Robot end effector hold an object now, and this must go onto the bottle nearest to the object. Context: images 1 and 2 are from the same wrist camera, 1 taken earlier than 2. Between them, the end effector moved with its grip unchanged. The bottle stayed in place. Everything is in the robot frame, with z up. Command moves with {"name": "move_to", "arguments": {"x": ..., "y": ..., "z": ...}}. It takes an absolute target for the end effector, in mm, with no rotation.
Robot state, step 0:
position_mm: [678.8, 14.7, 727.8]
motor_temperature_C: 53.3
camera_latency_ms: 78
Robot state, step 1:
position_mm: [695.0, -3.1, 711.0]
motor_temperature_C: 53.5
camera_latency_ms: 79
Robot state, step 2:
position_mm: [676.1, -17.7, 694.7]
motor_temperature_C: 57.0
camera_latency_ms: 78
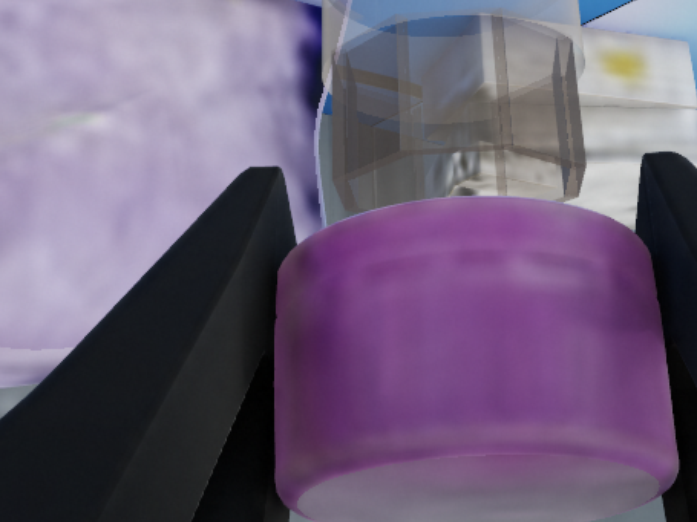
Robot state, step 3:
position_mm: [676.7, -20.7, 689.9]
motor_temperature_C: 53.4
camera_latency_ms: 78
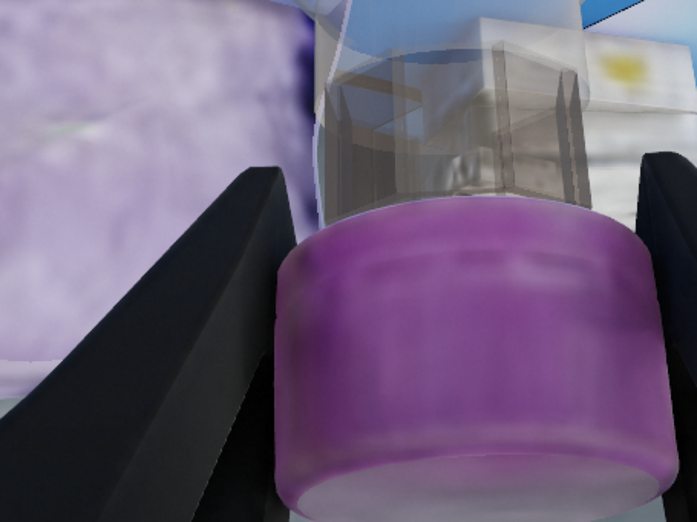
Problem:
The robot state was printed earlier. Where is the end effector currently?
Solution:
[676.7, -20.7, 689.9]

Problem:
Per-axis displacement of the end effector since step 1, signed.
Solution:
[-18.3, -17.6, -21.1]

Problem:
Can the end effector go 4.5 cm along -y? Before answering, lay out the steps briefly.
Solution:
Now at [676.7, -20.7, 689.9]
Move by [0.0, -45.0, 0.0]
x: 676.7 + 0.0 = 676.7
y: -20.7 - 45.0 = -65.7
z: 689.9 + 0.0 = 689.9
=> {"name": "move_to", "arguments": {"x": 676.7, "y": -65.7, "z": 689.9}}

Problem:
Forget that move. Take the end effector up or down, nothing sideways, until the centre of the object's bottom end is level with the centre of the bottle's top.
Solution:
{"name": "move_to", "arguments": {"x": 676.7, "y": -20.7, "z": 683.7}}
